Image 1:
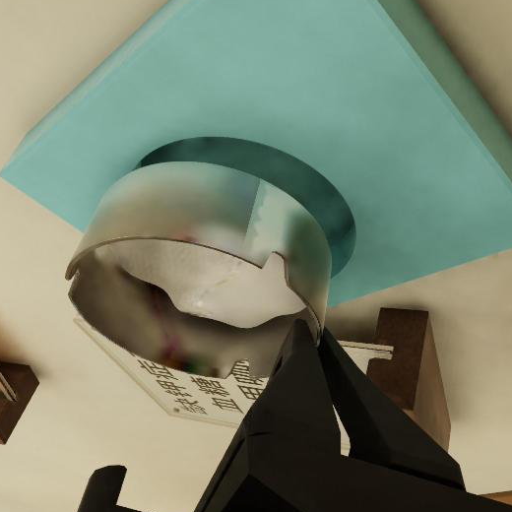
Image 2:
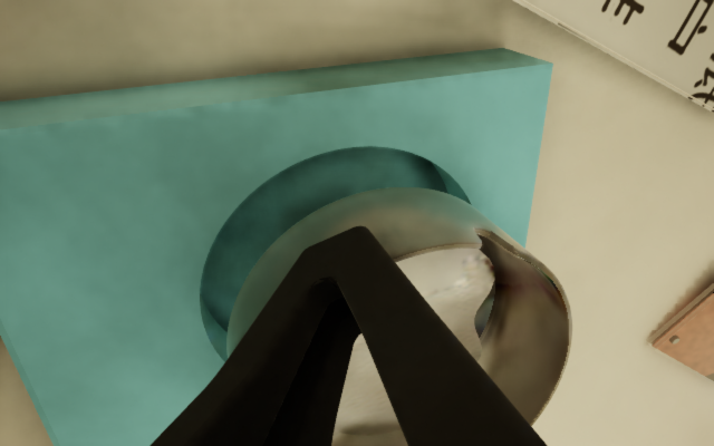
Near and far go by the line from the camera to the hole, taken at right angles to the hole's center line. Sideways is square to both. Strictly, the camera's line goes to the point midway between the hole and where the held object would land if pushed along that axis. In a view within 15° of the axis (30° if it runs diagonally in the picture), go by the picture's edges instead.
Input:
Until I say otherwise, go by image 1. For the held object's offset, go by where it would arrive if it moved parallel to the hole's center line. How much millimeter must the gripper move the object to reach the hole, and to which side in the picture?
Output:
6.1 mm to the right
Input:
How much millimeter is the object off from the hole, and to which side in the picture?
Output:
6.1 mm to the left
